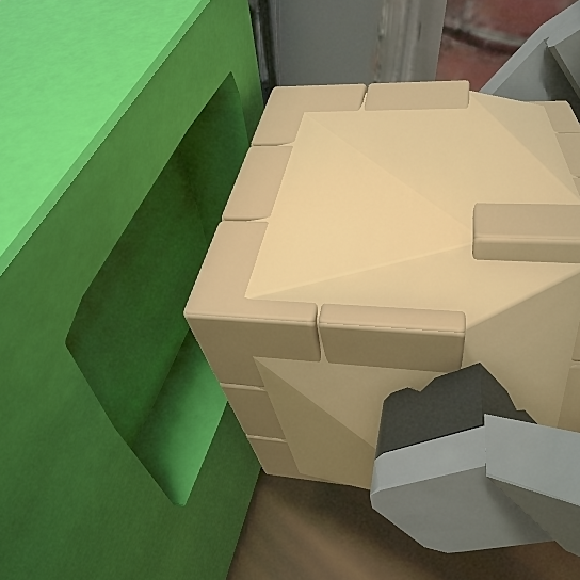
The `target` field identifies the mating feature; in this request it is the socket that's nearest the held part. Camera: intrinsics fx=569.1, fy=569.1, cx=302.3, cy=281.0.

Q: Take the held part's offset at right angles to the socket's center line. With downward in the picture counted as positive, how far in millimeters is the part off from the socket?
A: -4.2 mm

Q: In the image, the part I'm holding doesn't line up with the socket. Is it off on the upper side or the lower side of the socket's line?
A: upper

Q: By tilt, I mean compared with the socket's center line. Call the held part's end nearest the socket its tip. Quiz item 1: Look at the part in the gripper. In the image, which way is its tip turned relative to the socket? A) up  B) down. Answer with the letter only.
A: B

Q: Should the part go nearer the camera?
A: Yes

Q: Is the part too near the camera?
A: No
